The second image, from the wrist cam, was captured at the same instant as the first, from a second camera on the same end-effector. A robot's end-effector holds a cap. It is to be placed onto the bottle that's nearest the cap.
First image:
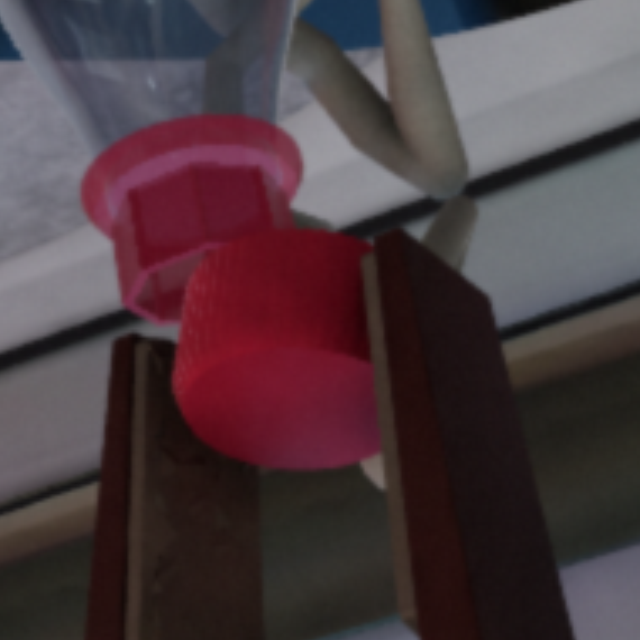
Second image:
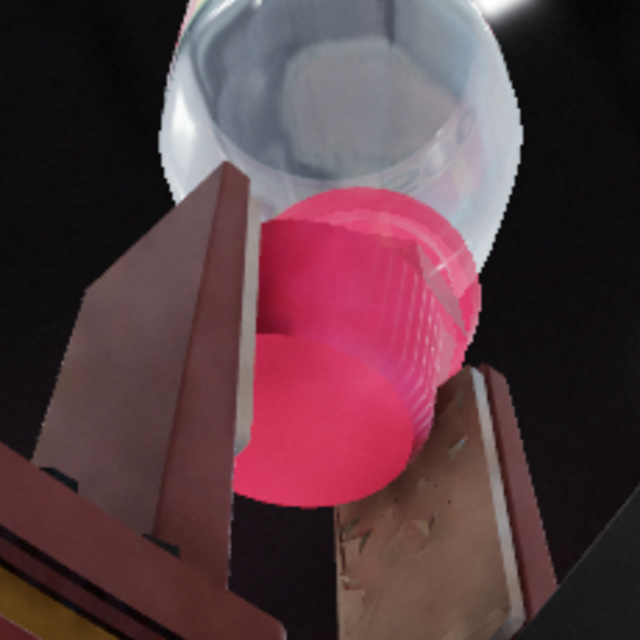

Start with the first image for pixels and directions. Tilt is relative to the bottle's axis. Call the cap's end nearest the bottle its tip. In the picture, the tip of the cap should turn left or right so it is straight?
left
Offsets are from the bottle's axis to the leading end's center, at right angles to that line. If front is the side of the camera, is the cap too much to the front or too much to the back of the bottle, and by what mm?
Too much to the front, 4.3 mm.
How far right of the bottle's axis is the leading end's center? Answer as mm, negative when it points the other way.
10.7
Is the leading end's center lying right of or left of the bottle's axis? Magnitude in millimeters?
Right, 10.7 mm
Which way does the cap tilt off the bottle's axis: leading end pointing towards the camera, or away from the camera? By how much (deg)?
Away, 14°
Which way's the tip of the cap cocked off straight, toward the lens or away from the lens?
Away
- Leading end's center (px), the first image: [303, 305]
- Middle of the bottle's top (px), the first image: [215, 286]
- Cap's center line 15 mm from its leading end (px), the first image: [298, 406]
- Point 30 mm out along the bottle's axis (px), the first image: [260, 505]
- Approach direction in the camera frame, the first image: [-0.25, -0.83, 0.49]
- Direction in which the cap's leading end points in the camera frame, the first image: [0.00, -0.71, 0.70]
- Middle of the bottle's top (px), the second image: [365, 361]
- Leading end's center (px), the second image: [307, 321]
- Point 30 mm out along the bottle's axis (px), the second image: [380, 497]
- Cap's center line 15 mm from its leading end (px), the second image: [285, 418]
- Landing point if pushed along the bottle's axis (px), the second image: [306, 293]
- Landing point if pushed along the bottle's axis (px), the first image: [290, 254]
